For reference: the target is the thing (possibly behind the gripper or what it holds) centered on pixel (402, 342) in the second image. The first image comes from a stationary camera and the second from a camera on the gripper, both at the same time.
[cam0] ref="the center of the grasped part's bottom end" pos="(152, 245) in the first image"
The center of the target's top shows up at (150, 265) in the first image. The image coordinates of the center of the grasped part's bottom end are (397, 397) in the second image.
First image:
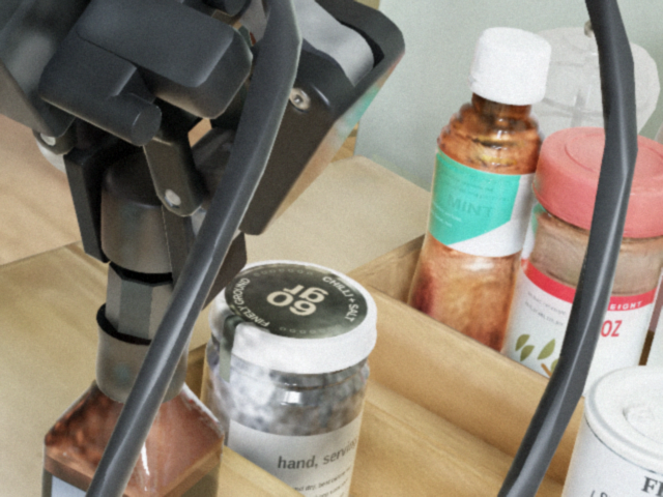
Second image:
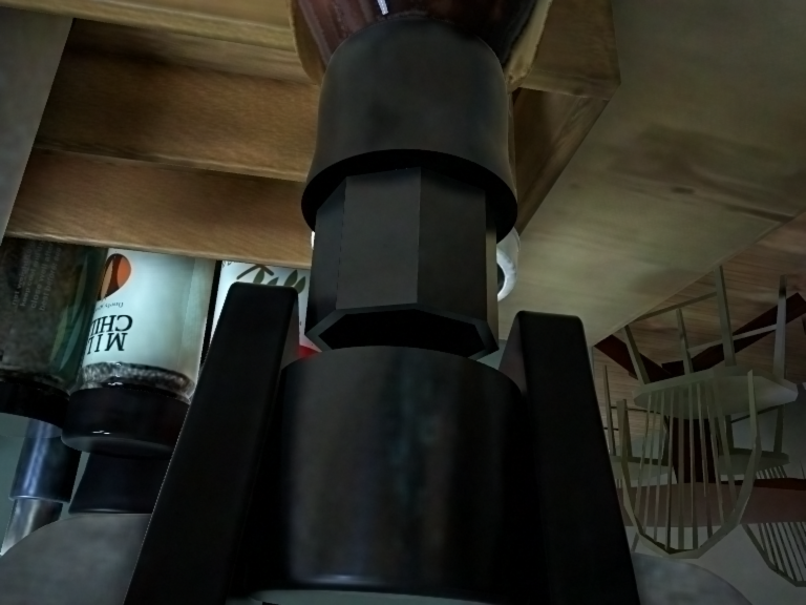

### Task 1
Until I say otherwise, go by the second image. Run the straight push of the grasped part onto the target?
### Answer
Not yet. Tilt the grasped part's tail end 4.1° to the far side, pivoting on its leading end. Then push it straight on.
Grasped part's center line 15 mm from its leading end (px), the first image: (155, 195)
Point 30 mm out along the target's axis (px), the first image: (159, 161)
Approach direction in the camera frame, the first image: [-0.13, 0.87, 0.47]
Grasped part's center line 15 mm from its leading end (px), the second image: (388, 546)
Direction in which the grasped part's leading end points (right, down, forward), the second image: [0.06, -0.88, 0.47]
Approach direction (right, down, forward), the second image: [0.04, -0.91, 0.41]
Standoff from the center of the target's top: 6 mm
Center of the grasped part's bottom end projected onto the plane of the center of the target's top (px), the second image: (400, 340)
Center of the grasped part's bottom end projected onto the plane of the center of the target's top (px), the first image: (150, 266)
